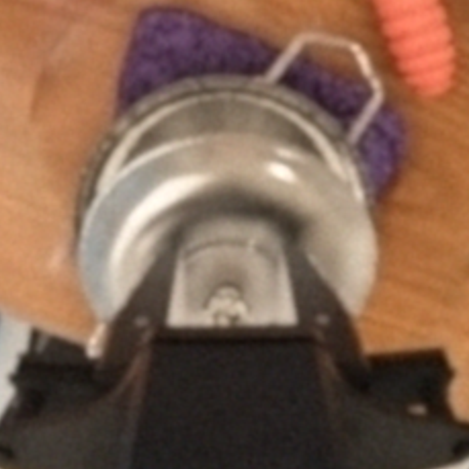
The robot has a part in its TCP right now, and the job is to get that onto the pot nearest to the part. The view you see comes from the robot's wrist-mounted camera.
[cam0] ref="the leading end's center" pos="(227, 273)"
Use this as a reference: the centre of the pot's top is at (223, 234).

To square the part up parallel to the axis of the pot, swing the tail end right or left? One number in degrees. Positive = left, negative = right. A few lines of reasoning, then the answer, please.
Leading end at (227, 273)
10 mm back along its center line: (227, 292)
If it were straight, that would be at (227, 285)
The difference has a component of 0.3 px left
At about 3.32 px/mm, that's 0.3 / 3.32 = 0.1 mm
Its tail end leans asin(0.1 / 10) = 1° that way, so its leading end points right
Final answer: -1
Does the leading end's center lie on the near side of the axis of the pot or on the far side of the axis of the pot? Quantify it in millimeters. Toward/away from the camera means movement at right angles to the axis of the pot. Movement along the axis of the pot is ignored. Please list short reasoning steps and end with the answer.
Leading end at (227, 273), pot at (223, 234)
Gap along the axis ≈ 11.4 mm
Pushed straight on, it lands at (227, 261)
Its miss has a component of 26.6 px to the far side
Scale that way ≈ 2.81 px/mm
Offset = 26.6 / 2.81 = 9.5 mm
Final answer: 9.5 mm to the far side
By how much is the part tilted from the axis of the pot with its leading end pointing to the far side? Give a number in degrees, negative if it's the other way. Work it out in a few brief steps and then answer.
If it were straight, the part would be seen about 21° from end-on
It's seen about 36° from end-on
Its tail end leans 36 - 21 = 15° to the far side, so its leading end points to the near side
Final answer: -15
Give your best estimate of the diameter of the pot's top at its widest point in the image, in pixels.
299
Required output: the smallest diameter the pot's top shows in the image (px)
288
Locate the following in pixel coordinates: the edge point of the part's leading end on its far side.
(227, 376)
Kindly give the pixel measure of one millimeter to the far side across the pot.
2.9
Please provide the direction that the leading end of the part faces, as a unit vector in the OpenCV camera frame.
[0.01, -0.40, 0.91]
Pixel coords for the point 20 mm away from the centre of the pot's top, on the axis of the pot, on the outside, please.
(223, 254)
